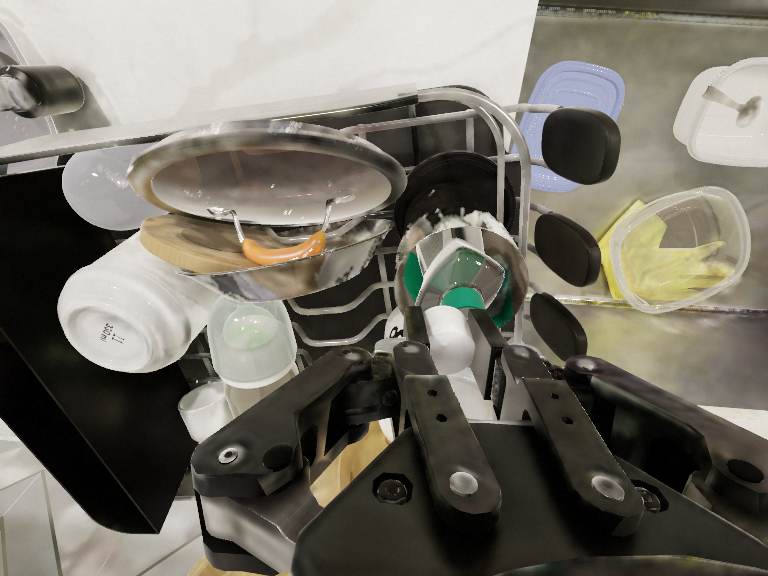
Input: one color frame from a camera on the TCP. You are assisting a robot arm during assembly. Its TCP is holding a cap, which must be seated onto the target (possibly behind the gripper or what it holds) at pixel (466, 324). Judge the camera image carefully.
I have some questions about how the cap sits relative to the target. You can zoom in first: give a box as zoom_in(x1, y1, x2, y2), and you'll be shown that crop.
zoom_in(360, 260, 500, 400)
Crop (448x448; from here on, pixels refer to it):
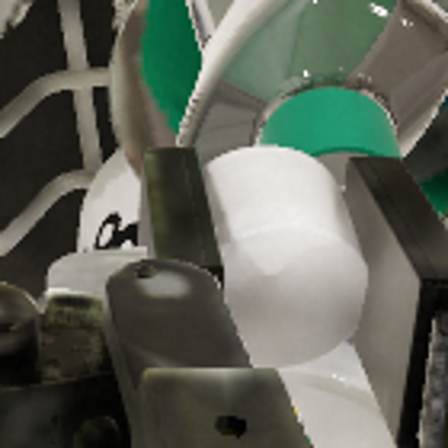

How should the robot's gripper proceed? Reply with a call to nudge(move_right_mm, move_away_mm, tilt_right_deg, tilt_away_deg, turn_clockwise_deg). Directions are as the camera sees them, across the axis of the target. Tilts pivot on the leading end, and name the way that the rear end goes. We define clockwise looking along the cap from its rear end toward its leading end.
nudge(11.2, 2.8, -5, 1, 0)

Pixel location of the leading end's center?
(258, 217)

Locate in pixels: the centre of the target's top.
(340, 207)

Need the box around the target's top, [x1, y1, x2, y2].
[267, 147, 413, 264]

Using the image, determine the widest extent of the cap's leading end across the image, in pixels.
171

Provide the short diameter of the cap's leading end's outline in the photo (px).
137

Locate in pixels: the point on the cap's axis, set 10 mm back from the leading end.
(269, 261)

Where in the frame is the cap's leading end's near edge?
(245, 147)

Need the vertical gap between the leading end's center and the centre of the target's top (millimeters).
3.4

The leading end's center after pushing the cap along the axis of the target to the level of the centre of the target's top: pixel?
(256, 202)
